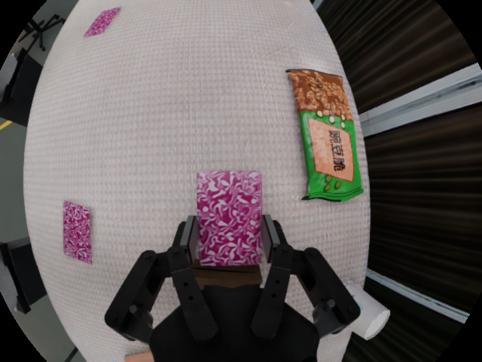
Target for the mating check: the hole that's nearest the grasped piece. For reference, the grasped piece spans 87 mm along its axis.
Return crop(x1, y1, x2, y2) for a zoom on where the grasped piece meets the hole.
crop(150, 130, 320, 300)
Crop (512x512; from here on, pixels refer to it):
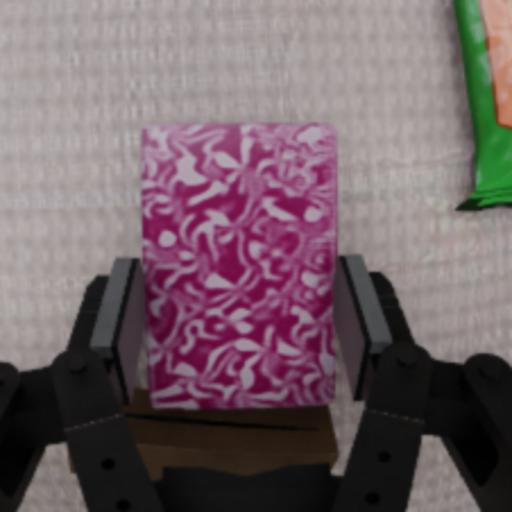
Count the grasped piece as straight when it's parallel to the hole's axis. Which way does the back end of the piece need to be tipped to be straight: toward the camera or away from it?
The back end needs to be tipped toward the camera.
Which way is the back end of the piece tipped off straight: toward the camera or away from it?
The back end is tipped away from the camera.
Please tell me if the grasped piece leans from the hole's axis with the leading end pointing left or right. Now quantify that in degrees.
14° right
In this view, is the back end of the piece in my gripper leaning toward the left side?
Yes
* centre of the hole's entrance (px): (211, 422)
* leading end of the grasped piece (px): (242, 408)
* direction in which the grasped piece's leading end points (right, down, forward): [0.00, 1.00, -0.02]
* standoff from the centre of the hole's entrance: 10.0 mm
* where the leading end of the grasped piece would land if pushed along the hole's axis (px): (237, 426)
